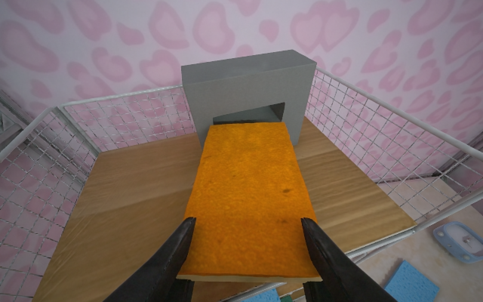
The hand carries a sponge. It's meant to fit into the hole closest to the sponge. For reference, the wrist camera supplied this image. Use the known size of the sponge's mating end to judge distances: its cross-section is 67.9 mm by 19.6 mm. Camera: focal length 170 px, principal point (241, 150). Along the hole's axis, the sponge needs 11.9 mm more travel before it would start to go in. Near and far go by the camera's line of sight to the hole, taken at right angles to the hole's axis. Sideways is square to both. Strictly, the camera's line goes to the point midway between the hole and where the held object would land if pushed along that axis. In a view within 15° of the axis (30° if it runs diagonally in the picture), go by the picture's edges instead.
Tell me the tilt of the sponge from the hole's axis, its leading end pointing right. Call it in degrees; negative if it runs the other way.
14.2
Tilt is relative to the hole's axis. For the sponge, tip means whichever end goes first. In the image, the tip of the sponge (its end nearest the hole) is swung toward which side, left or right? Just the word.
right
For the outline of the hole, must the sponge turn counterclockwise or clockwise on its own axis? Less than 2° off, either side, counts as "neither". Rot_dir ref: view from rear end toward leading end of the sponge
neither
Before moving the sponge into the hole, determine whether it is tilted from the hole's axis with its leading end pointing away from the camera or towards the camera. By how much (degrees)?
9.6° away
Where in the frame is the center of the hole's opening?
(250, 119)
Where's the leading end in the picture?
(246, 130)
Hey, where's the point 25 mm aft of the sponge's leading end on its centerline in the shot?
(247, 147)
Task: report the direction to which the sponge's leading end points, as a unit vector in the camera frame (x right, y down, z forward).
[0.02, -0.66, 0.75]
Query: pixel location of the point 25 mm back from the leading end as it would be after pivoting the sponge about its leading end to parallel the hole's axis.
(255, 148)
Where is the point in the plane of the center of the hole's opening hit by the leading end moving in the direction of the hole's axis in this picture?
(243, 123)
